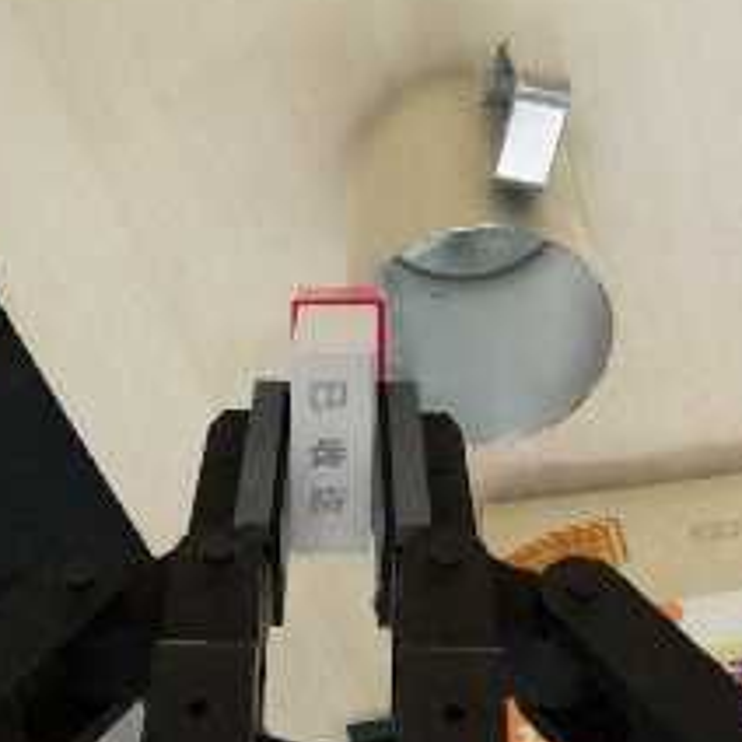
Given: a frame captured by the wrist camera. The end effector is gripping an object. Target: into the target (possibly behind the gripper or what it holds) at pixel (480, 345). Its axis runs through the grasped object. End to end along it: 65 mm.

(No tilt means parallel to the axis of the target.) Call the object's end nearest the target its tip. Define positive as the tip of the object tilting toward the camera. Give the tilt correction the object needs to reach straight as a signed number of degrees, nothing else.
26
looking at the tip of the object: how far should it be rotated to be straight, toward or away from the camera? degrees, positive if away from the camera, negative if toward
-26°
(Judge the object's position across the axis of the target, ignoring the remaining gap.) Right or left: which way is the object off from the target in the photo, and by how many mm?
Left, 31 mm
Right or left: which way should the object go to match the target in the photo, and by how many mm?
Right, 31 mm
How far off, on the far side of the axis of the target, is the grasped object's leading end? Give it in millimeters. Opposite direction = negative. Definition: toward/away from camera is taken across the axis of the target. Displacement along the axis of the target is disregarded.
-7
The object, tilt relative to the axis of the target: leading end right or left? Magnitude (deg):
left, 3°
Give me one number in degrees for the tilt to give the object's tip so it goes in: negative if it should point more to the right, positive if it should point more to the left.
-3°
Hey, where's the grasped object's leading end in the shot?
x=340, y=376
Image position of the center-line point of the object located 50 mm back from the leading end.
x=334, y=433
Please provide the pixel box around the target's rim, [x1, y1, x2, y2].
[349, 229, 611, 444]
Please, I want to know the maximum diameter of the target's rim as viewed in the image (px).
263 px
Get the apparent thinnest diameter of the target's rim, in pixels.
213 px
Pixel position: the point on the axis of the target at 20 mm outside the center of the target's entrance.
x=485, y=399
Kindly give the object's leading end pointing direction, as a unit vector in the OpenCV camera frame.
[0.12, -0.06, 0.99]
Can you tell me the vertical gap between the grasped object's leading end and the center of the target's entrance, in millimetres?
21 mm
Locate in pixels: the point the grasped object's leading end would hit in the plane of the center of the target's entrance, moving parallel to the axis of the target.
x=345, y=319
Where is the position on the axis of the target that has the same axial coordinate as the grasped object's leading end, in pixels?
x=485, y=403
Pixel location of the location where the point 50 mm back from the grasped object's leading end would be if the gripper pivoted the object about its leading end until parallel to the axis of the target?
x=324, y=548
